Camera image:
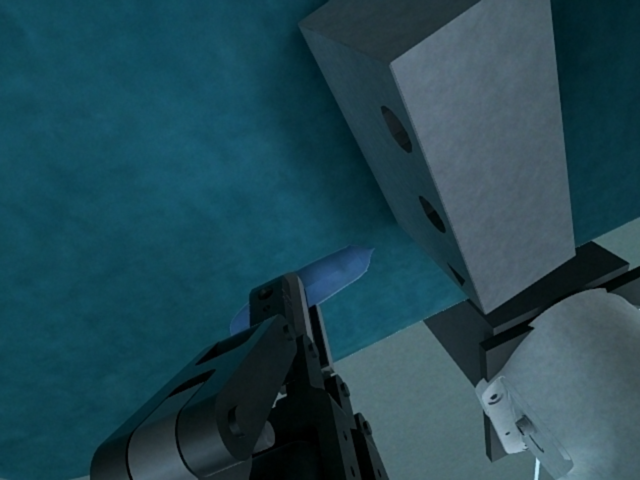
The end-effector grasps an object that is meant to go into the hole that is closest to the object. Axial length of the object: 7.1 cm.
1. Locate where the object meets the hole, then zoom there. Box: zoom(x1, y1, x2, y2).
zoom(290, 190, 490, 390)
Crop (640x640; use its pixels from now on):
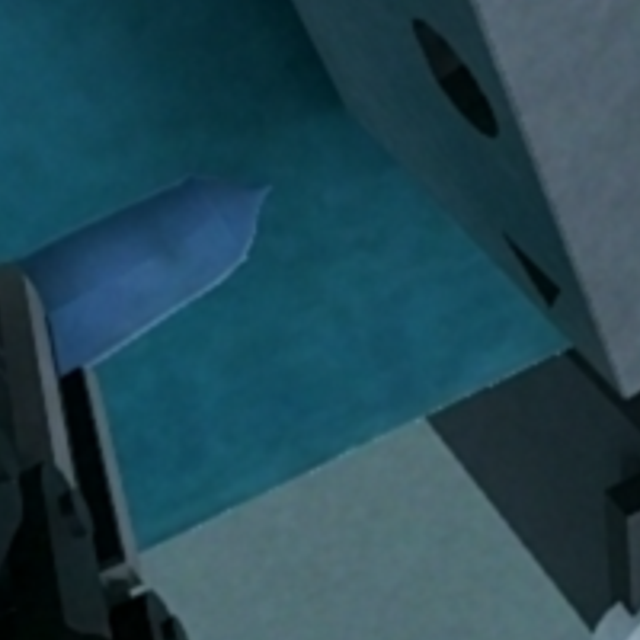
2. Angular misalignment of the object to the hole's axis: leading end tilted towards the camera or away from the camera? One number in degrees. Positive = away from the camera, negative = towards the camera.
3
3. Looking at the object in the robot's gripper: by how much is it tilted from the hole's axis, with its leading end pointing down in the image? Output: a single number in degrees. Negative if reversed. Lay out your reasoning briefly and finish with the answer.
Leading end at [273, 184]
30 mm back along its center line: [77, 298]
If it were straight, that would be at [86, 310]
The difference has a component of 14.6 px up in the image
At about 7.57 px/mm, that's 14.6 / 7.57 = 1.9 mm
Its rear end leans asin(1.9 / 30) = 4° that way, so its leading end points down in the image
Final answer: 4
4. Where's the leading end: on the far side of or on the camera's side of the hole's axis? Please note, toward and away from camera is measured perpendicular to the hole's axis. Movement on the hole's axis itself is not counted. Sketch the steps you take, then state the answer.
Leading end at [273, 184], hole at [453, 79]
Gap along the axis ≈ 26.3 mm
Pushed straight in, it lands at [439, 72]
Its miss has a component of 7.6 px away from the camera
Scale that way ≈ 1.73 px/mm
Offset = 7.6 / 1.73 = 4.4 mm
Final answer: Far side
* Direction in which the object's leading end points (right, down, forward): [0.86, -0.50, 0.02]
